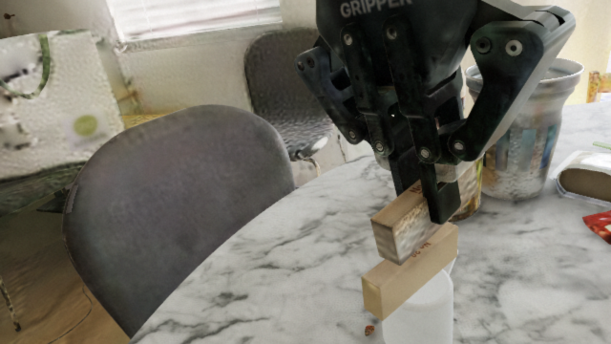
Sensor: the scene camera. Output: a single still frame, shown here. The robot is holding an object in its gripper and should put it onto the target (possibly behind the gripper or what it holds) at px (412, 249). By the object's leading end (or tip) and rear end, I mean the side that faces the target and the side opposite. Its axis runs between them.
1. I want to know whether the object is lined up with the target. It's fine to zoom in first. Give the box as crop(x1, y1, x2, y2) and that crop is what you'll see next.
crop(280, 94, 530, 344)
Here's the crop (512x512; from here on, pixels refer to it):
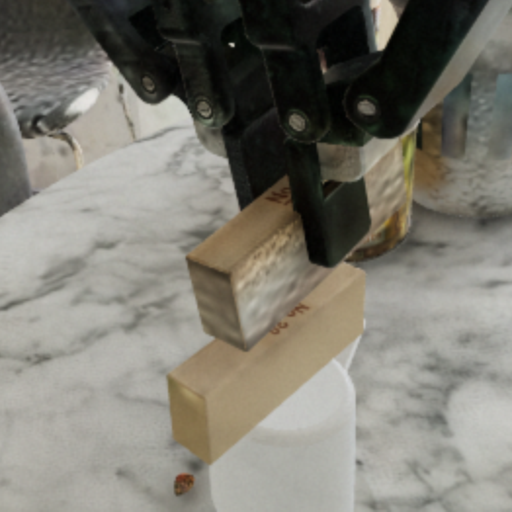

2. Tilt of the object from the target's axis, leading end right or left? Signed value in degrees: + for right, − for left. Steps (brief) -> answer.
Leading end at (311, 263)
10 mm back along its center line: (306, 234)
If it were straight, that would be at (311, 233)
The difference has a component of 4.8 px left
At about 3.92 px/mm, that's 4.8 / 3.92 = 1.2 mm
Its rear end leans asin(1.2 / 10) = 7° that way, so its leading end points right
=> 7

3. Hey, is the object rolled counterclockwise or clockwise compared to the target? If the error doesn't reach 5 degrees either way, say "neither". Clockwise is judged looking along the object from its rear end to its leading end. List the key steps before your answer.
Across its leading end, its midline runs from (288, 256) to (334, 271)
Matched to the target, that would run from (288, 255) to (334, 272)
So it's rolled about 1° counterclockwise
=> neither

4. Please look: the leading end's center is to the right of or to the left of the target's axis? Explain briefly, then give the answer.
Leading end at (311, 263), target at (272, 319)
Gap along the axis ≈ 21.7 mm
Pushed straight on, it lands at (310, 326)
Its miss has a component of 38.9 px right
Scale that way ≈ 3.61 px/mm
Offset = 38.9 / 3.61 = 10.8 mm
=> right

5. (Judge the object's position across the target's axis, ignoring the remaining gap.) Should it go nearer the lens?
No

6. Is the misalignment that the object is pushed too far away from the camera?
No

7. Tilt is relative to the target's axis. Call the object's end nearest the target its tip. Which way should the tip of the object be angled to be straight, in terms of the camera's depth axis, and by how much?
Toward the camera, 2°

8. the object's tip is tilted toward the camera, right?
no
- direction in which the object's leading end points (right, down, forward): [0.27, 0.86, 0.43]
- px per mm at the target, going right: 3.5
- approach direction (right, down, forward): [0.15, 0.88, 0.44]
